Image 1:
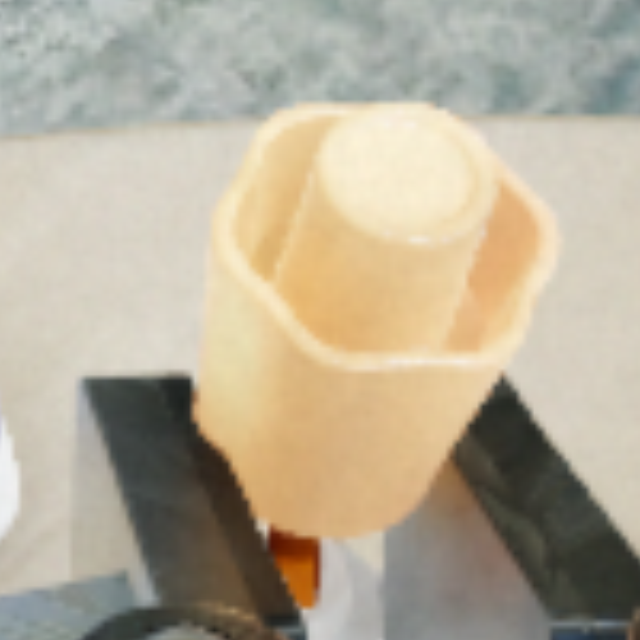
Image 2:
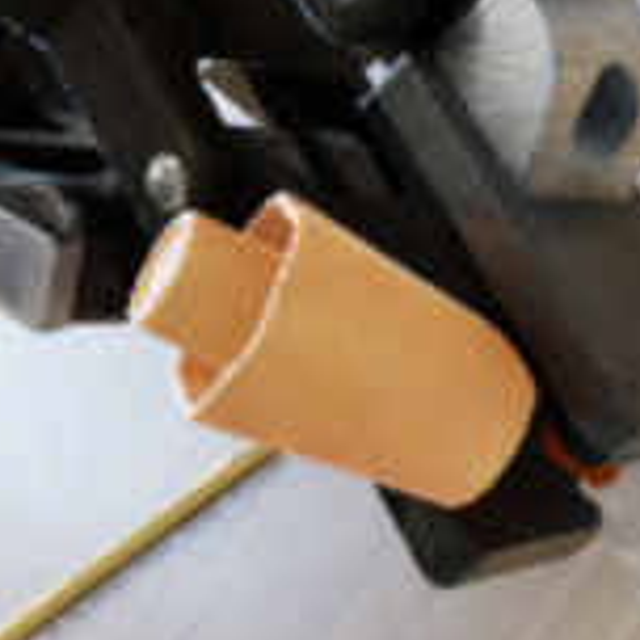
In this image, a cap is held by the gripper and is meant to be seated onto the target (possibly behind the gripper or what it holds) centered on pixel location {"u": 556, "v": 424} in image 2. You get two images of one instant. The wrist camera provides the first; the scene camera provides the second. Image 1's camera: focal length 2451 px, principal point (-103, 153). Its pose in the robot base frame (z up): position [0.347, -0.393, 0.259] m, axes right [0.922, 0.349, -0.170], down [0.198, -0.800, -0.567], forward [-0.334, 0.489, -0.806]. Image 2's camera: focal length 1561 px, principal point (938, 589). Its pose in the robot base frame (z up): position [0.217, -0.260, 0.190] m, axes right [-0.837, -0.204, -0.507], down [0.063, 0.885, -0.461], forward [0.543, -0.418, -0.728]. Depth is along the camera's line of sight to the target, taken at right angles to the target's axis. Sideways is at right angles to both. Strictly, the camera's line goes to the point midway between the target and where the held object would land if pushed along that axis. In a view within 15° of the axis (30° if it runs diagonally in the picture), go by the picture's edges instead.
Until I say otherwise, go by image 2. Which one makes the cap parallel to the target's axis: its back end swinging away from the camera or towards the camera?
towards
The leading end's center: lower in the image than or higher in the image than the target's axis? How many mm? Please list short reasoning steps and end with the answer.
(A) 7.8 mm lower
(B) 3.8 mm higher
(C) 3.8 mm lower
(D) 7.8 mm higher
Leading end at (485, 425), target at (556, 424)
Gap along the axis ≈ 6.4 mm
Pushed straight on, it lands at (536, 463)
Its miss has a component of 42.7 px down in the image
Scale that way ≈ 11.11 px/mm
Offset = 42.7 / 11.11 = 3.8 mm
So: C
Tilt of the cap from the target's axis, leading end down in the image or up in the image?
up
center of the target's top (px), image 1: (292, 529)
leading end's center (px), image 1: (315, 431)
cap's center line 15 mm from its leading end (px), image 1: (360, 303)
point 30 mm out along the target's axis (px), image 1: (270, 289)
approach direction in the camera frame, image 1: [0.17, 0.57, 0.81]
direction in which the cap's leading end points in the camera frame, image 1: [-0.04, 0.60, 0.80]
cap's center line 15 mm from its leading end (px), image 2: (325, 346)
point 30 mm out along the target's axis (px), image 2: (288, 214)
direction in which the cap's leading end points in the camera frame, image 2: [0.67, 0.35, 0.65]
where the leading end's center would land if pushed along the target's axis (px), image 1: (318, 477)
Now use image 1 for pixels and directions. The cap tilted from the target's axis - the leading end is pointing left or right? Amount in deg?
12° left
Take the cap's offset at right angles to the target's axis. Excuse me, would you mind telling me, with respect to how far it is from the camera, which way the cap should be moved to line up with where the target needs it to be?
Nearer the camera
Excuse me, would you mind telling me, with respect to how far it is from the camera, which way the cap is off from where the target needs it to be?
Too far from the camera
